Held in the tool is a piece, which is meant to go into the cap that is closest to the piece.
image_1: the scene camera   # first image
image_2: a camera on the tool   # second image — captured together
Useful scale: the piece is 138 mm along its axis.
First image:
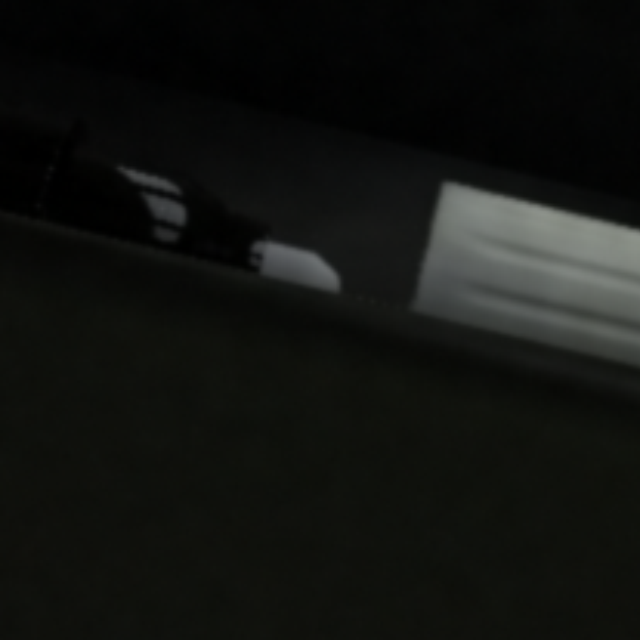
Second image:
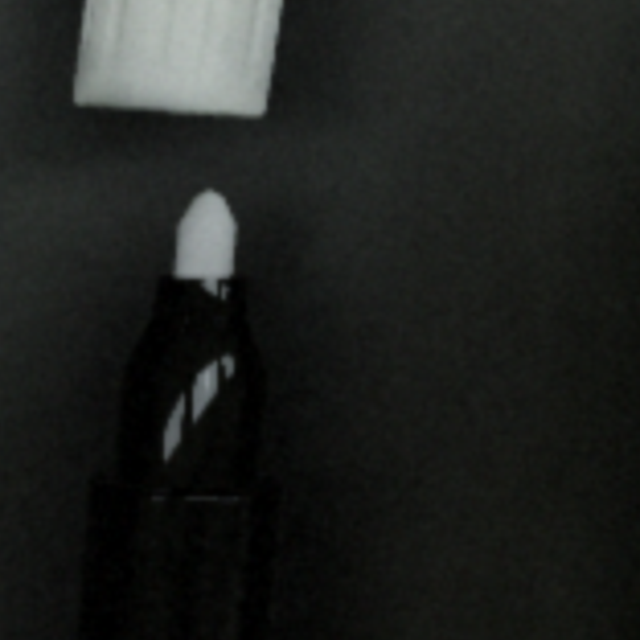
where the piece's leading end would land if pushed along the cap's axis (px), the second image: (221, 113)
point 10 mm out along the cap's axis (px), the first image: (291, 236)
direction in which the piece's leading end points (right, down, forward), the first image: [0.97, 0.25, 0.04]
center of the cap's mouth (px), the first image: (419, 268)
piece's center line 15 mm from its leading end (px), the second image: (192, 398)

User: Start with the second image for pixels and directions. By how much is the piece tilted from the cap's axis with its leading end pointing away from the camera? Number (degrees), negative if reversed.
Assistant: 1
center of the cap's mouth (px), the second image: (167, 110)
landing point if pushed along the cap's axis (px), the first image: (410, 306)
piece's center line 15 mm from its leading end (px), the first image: (141, 238)
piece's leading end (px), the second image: (210, 189)

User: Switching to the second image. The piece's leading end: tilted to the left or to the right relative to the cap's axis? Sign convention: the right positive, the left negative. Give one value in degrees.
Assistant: -4

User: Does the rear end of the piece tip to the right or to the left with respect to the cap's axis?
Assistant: right
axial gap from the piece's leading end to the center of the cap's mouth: 5.2 mm
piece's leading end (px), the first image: (341, 289)
